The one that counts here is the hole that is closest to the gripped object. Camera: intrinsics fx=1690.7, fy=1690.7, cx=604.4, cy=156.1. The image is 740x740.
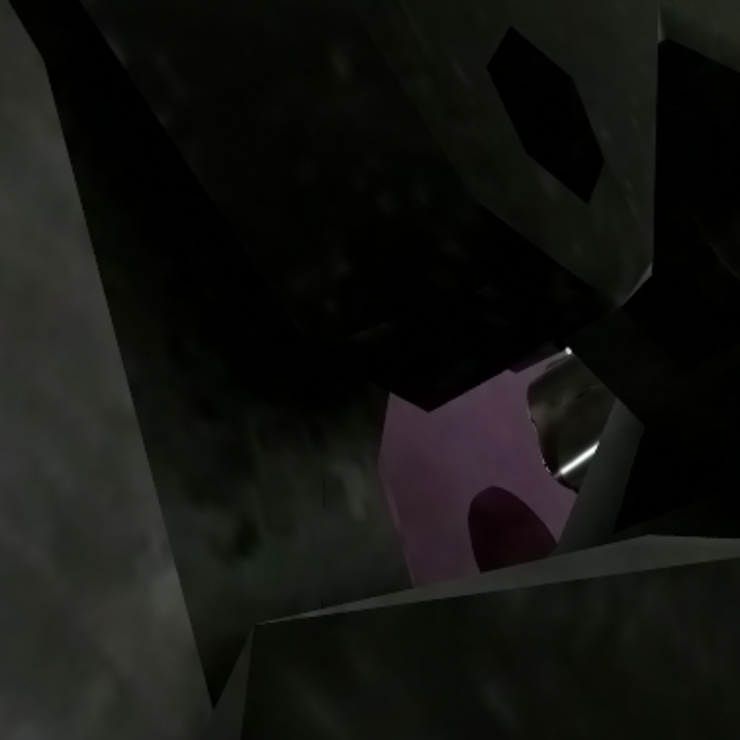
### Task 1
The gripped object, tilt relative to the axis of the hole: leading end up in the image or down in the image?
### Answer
up
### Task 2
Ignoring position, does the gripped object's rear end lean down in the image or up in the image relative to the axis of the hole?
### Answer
down
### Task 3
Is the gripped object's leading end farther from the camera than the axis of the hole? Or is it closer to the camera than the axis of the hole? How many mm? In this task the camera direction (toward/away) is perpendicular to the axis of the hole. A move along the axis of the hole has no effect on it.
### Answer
farther, 0.3 mm
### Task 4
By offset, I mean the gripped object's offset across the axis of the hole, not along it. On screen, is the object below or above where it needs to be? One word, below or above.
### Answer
above
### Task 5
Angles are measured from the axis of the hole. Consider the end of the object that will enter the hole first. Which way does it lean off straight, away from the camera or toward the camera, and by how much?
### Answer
Away from the camera, 6°
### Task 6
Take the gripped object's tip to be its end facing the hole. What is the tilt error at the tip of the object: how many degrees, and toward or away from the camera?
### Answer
6° away from the camera
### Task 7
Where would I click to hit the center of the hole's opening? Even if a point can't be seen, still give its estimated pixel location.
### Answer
(525, 565)
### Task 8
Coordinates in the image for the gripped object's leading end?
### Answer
(574, 437)
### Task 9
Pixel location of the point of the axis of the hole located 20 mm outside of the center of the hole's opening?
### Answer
(697, 463)
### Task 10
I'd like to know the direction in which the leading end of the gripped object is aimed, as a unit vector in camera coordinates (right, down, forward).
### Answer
[-0.80, 0.46, 0.40]
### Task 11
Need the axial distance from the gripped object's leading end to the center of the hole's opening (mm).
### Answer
10.7 mm
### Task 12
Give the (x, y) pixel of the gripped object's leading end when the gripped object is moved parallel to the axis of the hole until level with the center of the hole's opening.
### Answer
(485, 492)
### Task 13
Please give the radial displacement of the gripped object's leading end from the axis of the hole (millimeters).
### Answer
7.8 mm
